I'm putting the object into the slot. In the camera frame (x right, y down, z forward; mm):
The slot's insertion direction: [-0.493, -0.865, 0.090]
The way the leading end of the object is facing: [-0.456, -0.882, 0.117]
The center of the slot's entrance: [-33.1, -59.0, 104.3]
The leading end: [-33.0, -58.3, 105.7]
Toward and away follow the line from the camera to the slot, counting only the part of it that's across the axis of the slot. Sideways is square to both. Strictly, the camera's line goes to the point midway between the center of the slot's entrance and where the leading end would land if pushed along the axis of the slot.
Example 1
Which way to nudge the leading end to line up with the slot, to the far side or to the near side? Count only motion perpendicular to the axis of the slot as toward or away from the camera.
Near side

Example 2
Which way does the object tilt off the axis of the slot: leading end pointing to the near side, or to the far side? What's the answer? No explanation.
Far side

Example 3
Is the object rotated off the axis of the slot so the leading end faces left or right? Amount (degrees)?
2.3° right
